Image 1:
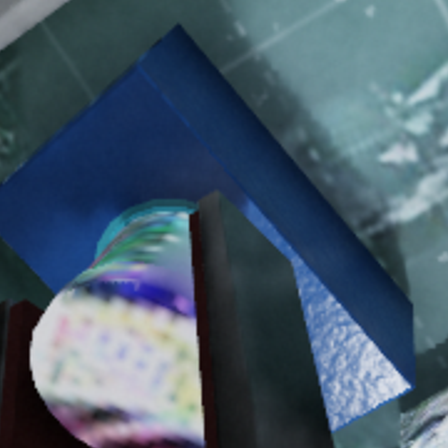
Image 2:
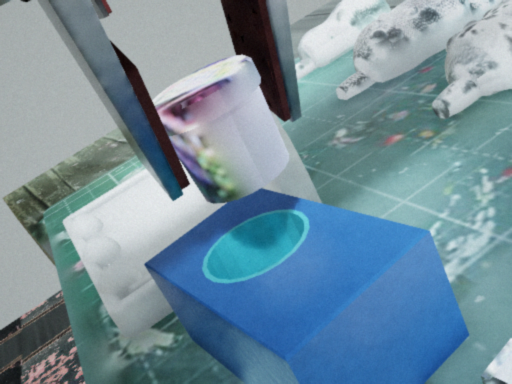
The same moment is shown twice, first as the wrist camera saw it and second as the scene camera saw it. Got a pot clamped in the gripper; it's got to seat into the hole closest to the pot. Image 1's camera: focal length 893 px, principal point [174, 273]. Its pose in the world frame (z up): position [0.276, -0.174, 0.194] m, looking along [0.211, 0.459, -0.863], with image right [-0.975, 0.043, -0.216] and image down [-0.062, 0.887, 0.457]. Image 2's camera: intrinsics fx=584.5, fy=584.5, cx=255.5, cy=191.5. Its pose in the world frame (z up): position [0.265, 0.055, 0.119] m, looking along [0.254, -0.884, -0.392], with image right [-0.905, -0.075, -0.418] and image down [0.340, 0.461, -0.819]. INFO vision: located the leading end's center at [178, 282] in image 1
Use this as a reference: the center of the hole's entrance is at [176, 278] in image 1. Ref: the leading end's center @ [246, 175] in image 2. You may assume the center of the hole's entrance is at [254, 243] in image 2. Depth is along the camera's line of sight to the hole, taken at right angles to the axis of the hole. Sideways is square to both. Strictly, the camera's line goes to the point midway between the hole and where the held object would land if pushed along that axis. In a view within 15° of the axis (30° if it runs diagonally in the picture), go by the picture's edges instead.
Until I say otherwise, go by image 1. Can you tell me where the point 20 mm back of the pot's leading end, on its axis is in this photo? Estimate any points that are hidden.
[150, 341]
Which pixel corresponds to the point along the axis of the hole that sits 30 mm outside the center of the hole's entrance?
[139, 358]
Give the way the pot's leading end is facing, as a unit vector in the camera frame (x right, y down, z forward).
[0.23, -0.47, 0.85]
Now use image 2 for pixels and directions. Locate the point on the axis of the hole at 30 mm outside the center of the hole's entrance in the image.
[209, 158]
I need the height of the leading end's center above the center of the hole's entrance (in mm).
17.9
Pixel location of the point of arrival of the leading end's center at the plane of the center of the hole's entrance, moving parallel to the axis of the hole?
[270, 223]
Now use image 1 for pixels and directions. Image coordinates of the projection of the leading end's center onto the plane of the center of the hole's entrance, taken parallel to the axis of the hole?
[197, 240]
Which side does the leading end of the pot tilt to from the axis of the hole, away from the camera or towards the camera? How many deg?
1 degree towards
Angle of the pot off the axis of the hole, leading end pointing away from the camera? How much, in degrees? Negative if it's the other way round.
-1
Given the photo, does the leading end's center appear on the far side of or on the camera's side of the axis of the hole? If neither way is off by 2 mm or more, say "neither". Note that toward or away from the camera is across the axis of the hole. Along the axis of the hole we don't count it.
camera's side
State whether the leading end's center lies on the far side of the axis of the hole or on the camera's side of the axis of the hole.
camera's side
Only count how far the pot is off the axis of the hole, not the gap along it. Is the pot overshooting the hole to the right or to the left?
right
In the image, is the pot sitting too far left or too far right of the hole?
Right
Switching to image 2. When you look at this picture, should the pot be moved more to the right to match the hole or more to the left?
left
